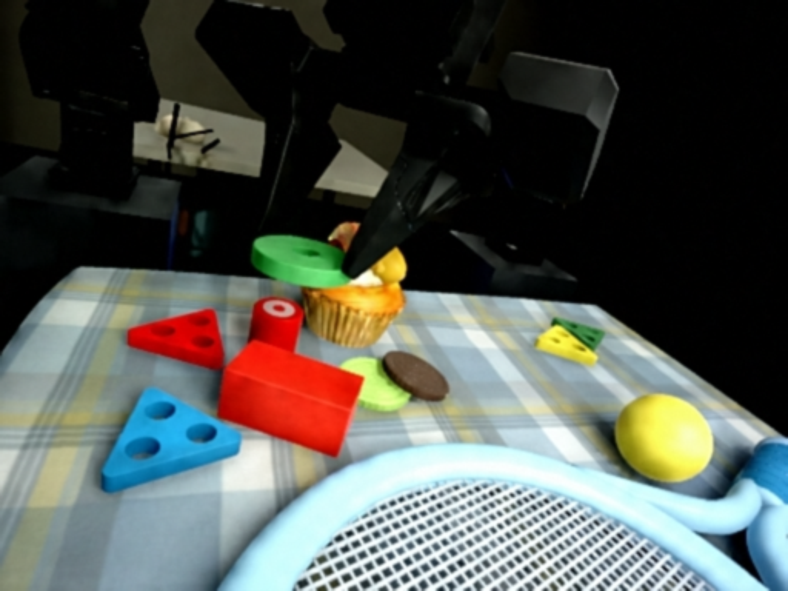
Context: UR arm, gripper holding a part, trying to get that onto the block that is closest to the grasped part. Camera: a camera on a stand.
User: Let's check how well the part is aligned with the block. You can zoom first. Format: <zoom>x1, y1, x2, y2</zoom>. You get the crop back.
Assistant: <zoom>130, 150, 450, 470</zoom>
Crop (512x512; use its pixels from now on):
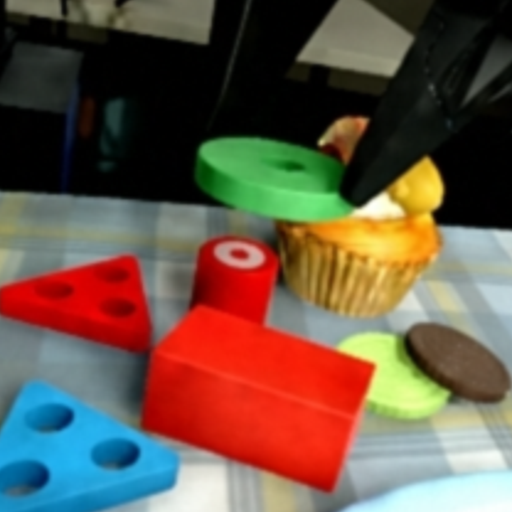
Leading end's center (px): (277, 190)
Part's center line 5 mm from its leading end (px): (281, 173)
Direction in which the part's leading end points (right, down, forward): [-0.25, 0.91, 0.33]
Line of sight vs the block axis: 55 degrees
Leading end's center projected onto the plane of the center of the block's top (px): (247, 335)
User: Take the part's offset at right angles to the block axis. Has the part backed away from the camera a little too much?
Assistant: Yes
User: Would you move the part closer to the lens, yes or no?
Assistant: Yes
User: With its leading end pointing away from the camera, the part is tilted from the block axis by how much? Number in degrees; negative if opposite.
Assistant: -4
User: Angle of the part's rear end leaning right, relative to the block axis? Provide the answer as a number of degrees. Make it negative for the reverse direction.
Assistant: -1
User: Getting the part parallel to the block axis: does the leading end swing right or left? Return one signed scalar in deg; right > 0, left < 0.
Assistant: -1
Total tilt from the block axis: 4 degrees
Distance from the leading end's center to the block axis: 11.4 mm
